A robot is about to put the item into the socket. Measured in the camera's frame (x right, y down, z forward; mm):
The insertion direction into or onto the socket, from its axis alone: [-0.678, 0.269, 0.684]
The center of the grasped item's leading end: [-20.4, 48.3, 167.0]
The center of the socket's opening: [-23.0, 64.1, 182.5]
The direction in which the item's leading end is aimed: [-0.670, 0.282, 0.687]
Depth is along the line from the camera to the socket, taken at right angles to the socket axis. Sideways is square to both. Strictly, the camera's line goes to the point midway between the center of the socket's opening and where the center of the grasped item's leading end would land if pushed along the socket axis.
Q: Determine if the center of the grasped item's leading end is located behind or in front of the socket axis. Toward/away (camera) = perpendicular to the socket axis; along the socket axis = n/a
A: In front
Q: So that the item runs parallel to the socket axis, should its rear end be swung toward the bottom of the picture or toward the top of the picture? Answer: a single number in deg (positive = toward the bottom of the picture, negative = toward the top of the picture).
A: 1
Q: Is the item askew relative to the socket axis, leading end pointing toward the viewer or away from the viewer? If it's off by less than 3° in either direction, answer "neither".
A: neither
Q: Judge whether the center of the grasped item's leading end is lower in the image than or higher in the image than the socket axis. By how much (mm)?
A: 10 mm higher
